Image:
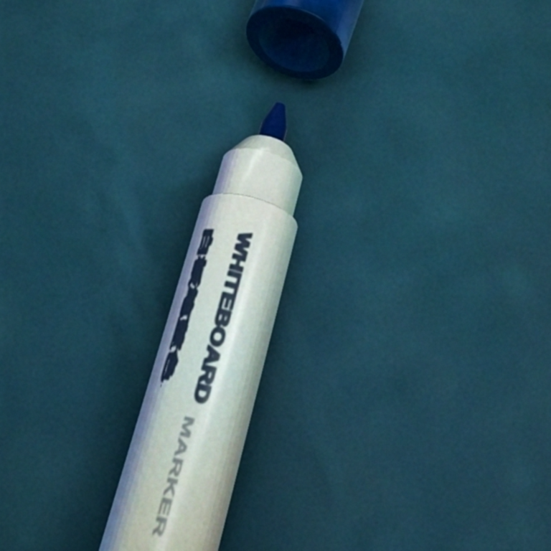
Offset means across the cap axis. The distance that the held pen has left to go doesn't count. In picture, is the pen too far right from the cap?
Yes
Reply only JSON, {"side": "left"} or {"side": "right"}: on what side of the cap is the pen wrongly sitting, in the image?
{"side": "right"}
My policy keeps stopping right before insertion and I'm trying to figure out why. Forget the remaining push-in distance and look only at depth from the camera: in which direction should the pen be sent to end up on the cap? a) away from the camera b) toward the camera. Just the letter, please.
a
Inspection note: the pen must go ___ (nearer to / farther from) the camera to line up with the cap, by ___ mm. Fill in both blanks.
Farther from, 7.1 mm
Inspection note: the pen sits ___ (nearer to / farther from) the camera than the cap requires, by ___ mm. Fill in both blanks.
Nearer to, 7.1 mm
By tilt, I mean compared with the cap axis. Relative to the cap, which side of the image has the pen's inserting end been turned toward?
Left
